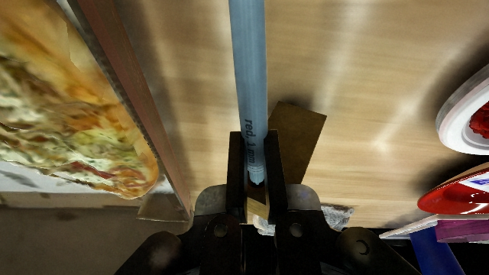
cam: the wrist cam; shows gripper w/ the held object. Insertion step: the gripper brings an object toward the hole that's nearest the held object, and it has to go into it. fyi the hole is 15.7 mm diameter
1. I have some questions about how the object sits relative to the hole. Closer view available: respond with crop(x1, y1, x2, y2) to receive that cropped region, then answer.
crop(200, 120, 300, 220)
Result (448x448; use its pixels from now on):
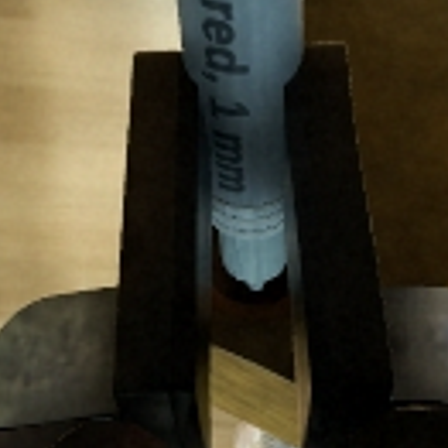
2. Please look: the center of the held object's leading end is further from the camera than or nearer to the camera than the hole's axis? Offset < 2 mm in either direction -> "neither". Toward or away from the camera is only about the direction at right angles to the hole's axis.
Nearer
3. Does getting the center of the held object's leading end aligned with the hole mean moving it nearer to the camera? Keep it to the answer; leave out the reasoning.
No
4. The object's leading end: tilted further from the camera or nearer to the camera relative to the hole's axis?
Nearer
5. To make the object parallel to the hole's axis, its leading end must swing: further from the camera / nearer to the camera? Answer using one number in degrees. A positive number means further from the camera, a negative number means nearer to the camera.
+5
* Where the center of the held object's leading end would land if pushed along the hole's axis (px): (257,292)
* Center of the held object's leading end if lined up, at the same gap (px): (254,246)
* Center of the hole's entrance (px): (255,253)
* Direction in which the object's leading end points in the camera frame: [0.08, 0.63, 0.77]
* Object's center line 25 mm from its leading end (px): (250,189)
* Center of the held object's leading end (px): (256,285)
